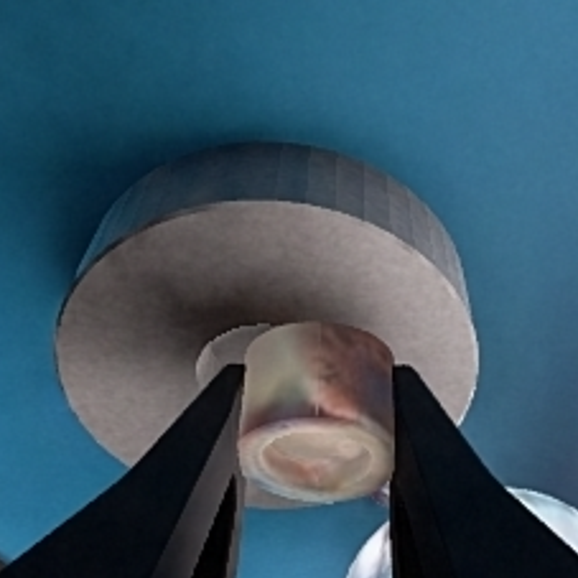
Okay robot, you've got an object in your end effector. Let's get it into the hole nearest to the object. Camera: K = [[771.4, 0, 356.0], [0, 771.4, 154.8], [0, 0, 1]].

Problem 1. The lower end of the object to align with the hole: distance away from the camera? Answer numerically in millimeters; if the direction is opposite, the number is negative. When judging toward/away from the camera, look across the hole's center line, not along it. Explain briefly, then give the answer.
Leading end at [319, 363], hole at [267, 377]
Gap along the axis ≈ 5.6 mm
Pushed straight in, it lands at [321, 336]
Its miss has a component of 44.4 px nearer to the camera
Scale that way ≈ 4.69 px/mm
Offset = 44.4 / 4.69 = 9.5 mm
=> 9.5

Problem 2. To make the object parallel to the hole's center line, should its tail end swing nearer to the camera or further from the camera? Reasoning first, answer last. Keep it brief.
If it were straight, the object would be seen about 45° from end-on
It's seen about 59° from end-on
Its tail end leans 59 - 45 = 14° further from the camera, so its leading end points nearer to the camera
=> Nearer

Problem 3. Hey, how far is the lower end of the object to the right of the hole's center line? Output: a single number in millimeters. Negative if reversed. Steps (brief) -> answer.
Leading end at [319, 363], hole at [267, 377]
Gap along the axis ≈ 5.6 mm
Pushed straight in, it lands at [321, 336]
Its miss has a component of 49.6 px to the right
Scale that way ≈ 6.44 px/mm
Offset = 49.6 / 6.44 = 7.7 mm
=> 7.7
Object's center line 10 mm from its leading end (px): [316, 428]
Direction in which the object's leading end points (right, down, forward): [0.01, -0.69, 0.73]
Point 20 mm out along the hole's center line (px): [255, 488]
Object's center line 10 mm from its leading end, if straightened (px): [317, 418]
